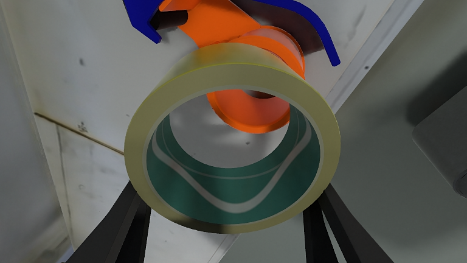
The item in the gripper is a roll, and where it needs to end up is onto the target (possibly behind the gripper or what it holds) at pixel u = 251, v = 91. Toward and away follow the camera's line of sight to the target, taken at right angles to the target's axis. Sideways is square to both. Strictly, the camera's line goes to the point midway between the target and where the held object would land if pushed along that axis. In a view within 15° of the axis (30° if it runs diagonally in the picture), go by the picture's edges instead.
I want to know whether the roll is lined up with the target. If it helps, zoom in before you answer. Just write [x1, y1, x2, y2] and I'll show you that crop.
[90, 0, 340, 250]
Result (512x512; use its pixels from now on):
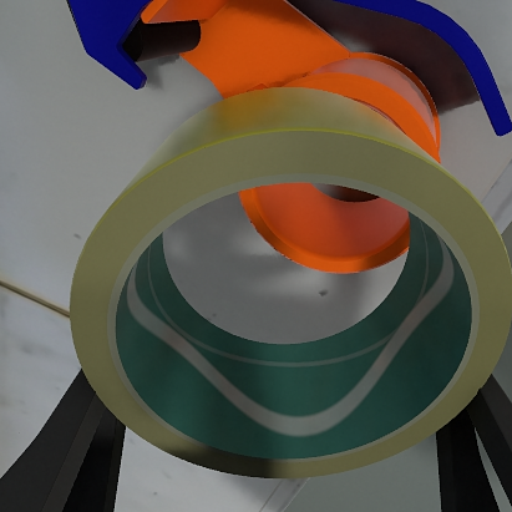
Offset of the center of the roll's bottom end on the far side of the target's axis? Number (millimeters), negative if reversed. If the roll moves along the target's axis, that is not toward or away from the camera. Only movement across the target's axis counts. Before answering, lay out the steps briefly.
Leading end at (288, 250), target at (331, 187)
Gap along the axis ≈ 32.3 mm
Pushed straight on, it lands at (311, 208)
Its miss has a component of 28.4 px further from the camera
Scale that way ≈ 2.51 px/mm
Offset = 28.4 / 2.51 = 11.3 mm
So: 11.3
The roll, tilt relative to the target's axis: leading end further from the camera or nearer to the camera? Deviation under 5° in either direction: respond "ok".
Further
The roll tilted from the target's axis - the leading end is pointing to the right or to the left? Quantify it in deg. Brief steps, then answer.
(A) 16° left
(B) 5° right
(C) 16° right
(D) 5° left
Leading end at (288, 250)
30 mm back along its center line: (293, 308)
If it were straight, that would be at (256, 308)
The difference has a component of 32.6 px to the right
At about 3.99 px/mm, that's 32.6 / 3.99 = 8.2 mm
Its tail end leans asin(8.2 / 30) = 16° that way, so its leading end points to the left
So: A
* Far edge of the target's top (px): (290, 262)
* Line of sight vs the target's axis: 23°
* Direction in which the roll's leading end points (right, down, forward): [-0.05, -0.52, 0.85]
